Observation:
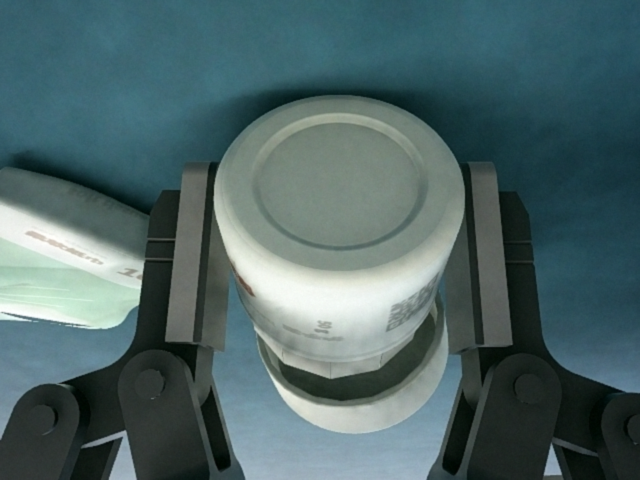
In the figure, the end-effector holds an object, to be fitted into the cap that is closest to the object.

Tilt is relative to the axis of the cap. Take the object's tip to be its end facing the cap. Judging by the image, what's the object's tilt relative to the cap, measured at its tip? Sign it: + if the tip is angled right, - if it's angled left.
-9.1°
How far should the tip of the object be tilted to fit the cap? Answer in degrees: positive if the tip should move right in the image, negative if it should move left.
+9.1°
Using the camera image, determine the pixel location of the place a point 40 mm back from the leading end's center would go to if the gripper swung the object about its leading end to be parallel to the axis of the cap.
(302, 194)
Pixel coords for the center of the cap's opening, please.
(347, 314)
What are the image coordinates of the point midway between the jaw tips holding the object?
(338, 195)
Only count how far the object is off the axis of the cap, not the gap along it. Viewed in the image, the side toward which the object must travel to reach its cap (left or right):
Right
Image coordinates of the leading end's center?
(335, 293)
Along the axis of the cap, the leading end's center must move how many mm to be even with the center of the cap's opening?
6 mm
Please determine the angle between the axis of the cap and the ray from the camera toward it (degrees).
30.3°
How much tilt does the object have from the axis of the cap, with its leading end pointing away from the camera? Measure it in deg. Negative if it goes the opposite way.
7.0
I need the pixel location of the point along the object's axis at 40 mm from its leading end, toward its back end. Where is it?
(338, 203)
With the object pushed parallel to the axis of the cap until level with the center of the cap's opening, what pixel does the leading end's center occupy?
(339, 305)
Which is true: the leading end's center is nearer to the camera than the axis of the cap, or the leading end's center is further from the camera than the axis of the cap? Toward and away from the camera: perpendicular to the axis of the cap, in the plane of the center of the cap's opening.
Further
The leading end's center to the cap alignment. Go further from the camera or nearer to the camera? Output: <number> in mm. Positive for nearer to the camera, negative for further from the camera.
4
